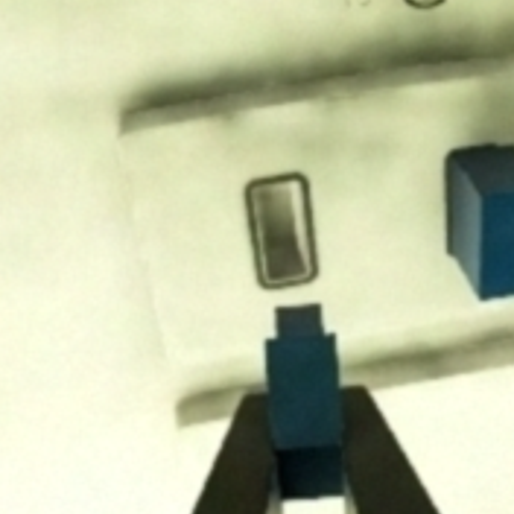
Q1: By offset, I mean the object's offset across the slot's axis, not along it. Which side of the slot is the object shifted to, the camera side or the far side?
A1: The far side, 2.0 mm.
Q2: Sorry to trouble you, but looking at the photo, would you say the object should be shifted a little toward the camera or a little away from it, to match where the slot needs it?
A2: toward
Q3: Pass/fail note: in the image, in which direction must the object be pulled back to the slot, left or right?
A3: Right
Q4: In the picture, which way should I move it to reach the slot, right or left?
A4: right
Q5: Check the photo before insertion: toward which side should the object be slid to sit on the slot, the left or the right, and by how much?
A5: The right, 2.6 mm
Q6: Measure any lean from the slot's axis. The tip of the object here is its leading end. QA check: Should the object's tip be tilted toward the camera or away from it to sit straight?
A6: The tip should be tilted 2° toward the camera.
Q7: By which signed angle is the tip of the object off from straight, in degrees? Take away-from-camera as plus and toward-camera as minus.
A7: +2°
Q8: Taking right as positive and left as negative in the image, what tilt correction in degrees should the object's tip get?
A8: -8°
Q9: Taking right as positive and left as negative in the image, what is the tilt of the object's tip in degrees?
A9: 8°
